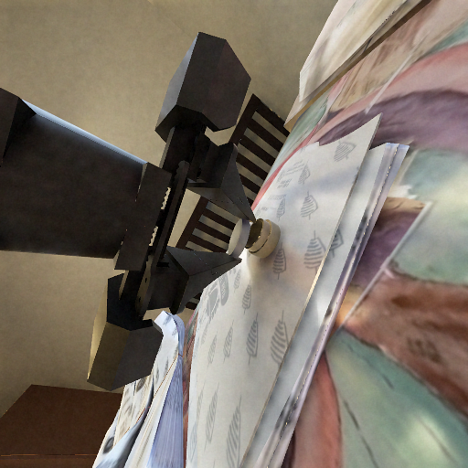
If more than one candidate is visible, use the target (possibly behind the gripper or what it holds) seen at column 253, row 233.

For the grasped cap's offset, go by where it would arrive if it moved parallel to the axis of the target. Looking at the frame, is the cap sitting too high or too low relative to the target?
Too low

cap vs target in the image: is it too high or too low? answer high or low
low

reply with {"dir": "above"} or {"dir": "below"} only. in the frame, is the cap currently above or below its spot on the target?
{"dir": "below"}

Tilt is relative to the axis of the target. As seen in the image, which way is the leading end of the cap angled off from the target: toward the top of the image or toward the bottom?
top

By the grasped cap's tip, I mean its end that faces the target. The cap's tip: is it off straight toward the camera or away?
Toward, by 5.8°.
